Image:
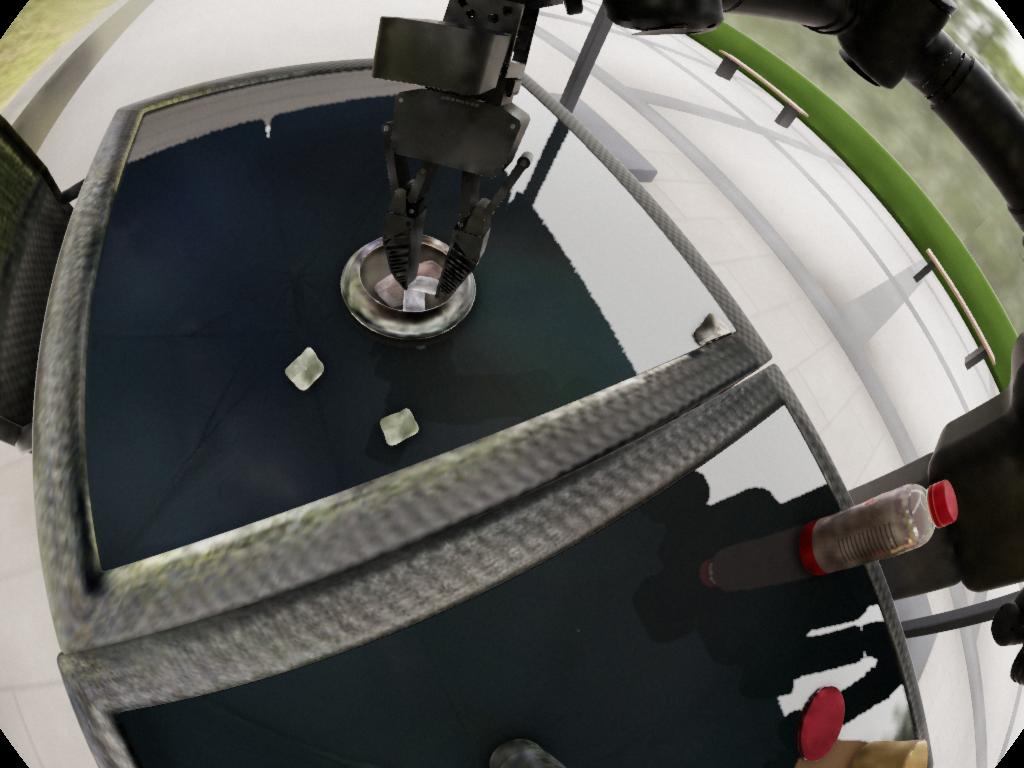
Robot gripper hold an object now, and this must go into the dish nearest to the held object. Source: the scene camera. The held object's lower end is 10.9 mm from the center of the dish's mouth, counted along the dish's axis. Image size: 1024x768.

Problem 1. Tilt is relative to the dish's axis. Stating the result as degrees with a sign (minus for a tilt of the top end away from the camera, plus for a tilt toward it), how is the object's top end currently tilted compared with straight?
-26°

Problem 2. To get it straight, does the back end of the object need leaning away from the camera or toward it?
Toward the camera

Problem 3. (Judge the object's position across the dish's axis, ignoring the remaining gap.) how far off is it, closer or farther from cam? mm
closer, 25.0 mm

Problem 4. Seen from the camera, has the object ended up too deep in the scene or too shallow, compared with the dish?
Too shallow

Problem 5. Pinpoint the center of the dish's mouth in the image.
(410, 270)

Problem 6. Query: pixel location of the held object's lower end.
(426, 286)

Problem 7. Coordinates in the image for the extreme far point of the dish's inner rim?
(416, 236)

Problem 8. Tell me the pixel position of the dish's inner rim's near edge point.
(403, 310)

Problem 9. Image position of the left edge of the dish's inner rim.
(359, 263)

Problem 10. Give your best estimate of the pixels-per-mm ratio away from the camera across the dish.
0.8

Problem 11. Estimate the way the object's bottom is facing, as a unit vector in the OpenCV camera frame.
[-0.29, 0.80, 0.53]

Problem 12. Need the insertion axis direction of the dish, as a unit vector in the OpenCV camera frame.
[-0.28, 0.47, 0.84]

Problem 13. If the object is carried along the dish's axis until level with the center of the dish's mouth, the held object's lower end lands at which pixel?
(424, 294)

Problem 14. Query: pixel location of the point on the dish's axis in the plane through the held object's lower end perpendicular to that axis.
(411, 261)
